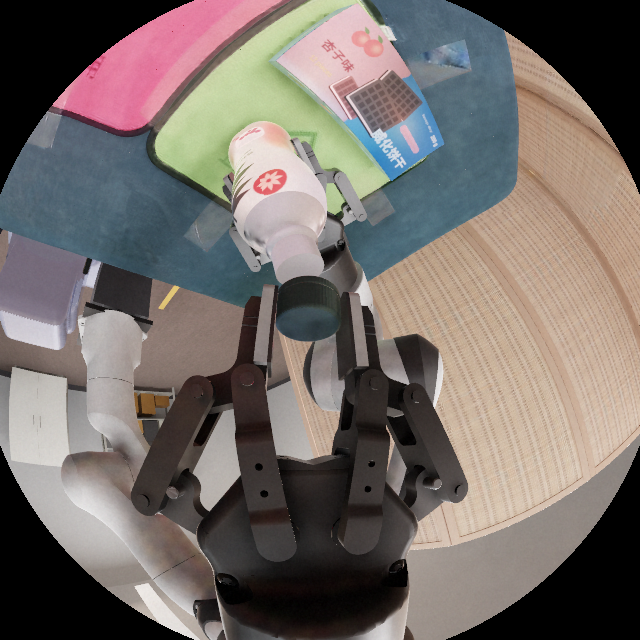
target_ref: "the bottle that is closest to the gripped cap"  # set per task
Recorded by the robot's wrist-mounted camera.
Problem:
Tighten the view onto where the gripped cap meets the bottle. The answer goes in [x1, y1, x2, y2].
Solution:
[250, 200, 360, 310]
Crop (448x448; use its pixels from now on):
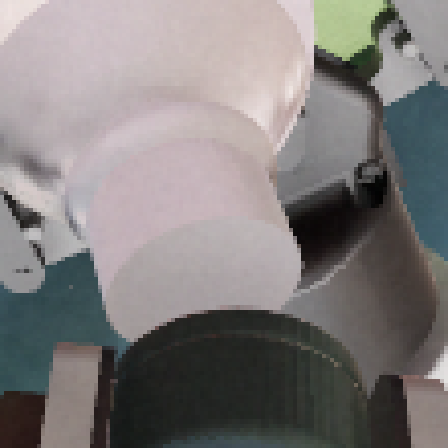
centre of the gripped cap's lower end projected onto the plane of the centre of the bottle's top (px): (202, 291)
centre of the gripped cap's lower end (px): (236, 396)
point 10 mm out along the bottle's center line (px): (225, 349)
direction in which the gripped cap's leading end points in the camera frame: [-0.04, -0.82, 0.57]
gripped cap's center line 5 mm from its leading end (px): (237, 428)
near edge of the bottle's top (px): (184, 225)
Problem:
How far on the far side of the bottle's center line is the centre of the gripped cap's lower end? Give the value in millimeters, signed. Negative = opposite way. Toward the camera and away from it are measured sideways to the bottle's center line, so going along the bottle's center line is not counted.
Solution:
0
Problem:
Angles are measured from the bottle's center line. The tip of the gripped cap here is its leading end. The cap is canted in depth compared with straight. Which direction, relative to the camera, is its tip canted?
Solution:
Away from the camera
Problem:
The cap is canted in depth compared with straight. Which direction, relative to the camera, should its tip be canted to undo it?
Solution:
Toward the camera
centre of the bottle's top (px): (205, 289)
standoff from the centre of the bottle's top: 17 mm
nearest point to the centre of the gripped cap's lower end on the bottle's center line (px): (240, 394)
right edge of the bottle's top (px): (302, 258)
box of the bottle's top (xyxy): [105, 218, 302, 351]
